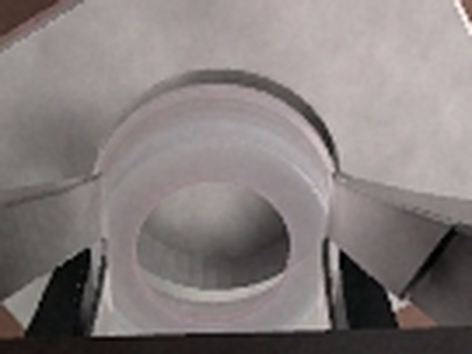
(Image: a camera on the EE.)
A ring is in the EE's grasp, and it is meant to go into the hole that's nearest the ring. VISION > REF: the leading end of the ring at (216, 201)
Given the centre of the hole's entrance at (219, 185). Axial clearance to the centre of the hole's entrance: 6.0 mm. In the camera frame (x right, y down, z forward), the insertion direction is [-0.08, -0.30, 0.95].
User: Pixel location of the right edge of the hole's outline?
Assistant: (340, 191)
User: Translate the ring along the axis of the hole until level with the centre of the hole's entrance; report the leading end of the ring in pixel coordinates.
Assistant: (217, 185)
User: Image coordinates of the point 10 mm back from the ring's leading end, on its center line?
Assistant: (215, 228)
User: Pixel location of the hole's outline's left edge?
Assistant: (93, 179)
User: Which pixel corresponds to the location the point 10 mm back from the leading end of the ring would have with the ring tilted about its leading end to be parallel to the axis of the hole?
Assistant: (214, 231)
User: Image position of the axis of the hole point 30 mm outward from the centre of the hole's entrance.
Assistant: (212, 284)
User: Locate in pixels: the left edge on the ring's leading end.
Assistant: (90, 196)
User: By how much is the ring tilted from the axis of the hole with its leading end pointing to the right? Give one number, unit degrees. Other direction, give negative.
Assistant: -1
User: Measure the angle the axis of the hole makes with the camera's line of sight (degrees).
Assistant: 28
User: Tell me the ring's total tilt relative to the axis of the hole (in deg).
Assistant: 4
